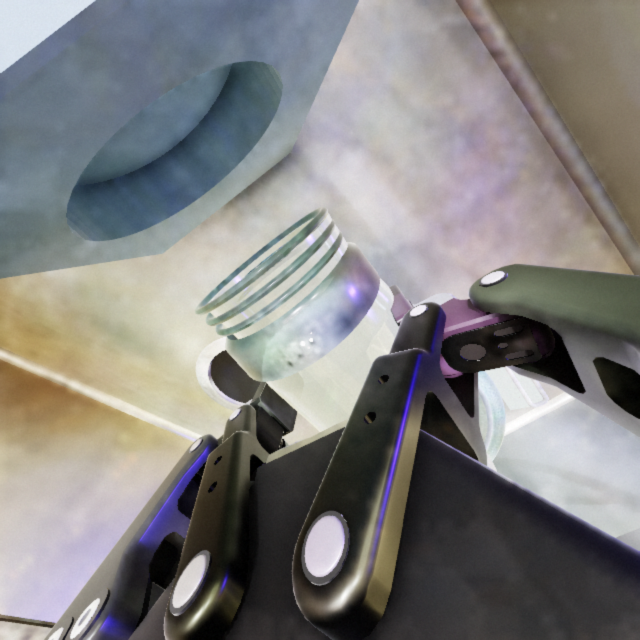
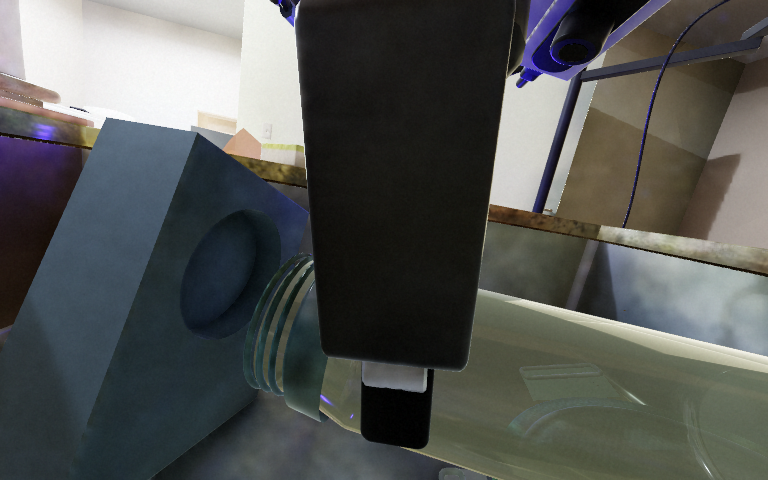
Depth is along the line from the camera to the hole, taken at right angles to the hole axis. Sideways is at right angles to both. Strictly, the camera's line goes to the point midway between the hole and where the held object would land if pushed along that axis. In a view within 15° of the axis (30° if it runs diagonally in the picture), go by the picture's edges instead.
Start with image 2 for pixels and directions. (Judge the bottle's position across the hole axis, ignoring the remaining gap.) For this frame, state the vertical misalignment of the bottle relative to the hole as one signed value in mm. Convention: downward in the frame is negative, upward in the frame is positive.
-14.0 mm
